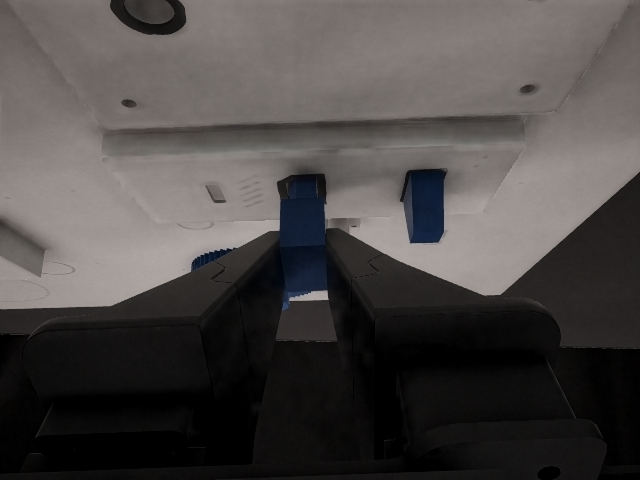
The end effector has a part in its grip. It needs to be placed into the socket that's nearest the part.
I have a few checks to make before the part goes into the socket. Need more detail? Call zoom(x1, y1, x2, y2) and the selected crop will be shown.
zoom(200, 100, 400, 300)
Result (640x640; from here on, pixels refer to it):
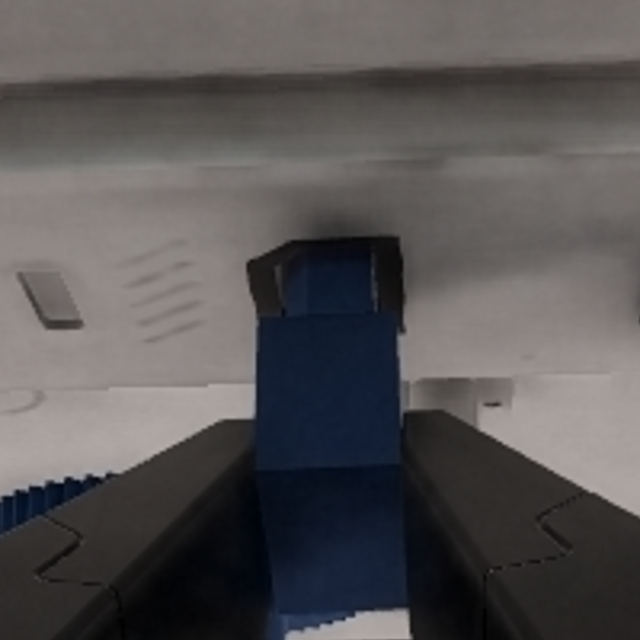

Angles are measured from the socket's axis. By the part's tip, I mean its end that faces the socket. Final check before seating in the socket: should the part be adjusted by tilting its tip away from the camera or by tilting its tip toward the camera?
It should be adjusted by tilting its tip 19° toward the camera.

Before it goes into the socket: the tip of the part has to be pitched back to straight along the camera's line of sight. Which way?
Toward the lens

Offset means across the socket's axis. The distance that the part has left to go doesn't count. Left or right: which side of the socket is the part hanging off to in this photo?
right

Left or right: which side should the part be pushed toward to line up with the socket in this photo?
left

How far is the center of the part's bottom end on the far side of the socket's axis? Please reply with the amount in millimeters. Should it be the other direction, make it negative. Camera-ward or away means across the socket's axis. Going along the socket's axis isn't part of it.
-6.7

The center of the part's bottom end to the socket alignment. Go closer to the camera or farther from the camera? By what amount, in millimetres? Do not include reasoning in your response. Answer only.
6.7 mm farther

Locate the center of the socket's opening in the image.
(328,291)

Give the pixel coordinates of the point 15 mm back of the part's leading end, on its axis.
(335,432)

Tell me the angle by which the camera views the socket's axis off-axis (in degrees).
66

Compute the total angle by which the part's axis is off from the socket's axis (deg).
19
